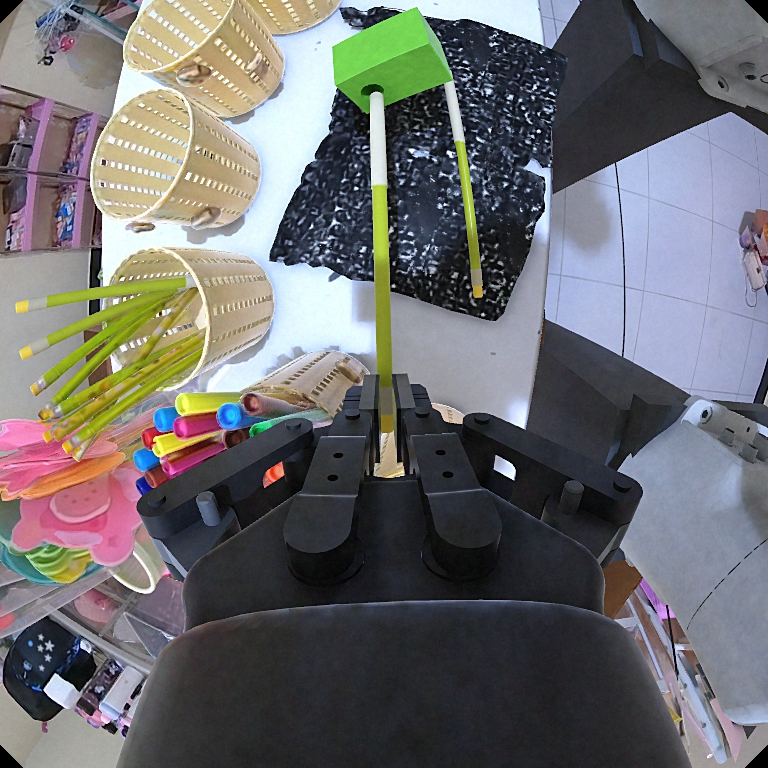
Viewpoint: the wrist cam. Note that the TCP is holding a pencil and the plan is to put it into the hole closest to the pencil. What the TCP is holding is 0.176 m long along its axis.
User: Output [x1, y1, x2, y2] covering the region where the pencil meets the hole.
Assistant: [330, 60, 430, 160]
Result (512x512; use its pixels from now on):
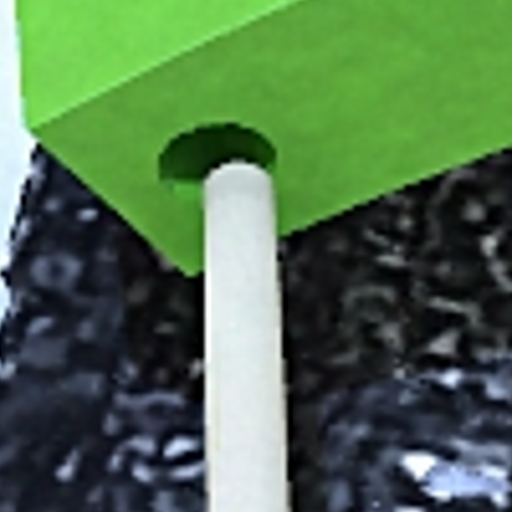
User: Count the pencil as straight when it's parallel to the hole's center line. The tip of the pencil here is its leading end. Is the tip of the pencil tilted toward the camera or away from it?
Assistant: toward
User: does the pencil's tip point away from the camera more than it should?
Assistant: no
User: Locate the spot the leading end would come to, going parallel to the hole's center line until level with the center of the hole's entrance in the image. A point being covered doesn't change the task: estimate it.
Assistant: (235, 162)
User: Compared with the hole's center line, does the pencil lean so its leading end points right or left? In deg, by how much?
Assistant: Right, 5°
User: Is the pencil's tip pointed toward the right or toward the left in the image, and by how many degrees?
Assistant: Toward the right, 5°
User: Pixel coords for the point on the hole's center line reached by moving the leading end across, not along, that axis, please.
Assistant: (219, 179)
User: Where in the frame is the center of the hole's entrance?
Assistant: (217, 163)
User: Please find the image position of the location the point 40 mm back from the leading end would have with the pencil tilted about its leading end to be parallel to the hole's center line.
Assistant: (278, 448)
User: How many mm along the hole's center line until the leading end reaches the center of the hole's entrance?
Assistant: 2.6 mm
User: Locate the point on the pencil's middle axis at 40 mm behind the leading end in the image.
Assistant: (246, 458)
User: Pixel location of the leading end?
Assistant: (238, 177)
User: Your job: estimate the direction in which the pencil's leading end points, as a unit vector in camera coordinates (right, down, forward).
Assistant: [-0.03, -1.00, -0.03]
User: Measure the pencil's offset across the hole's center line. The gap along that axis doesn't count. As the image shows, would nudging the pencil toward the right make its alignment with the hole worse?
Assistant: Yes
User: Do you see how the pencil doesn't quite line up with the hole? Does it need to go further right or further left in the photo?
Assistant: It needs to go further left.
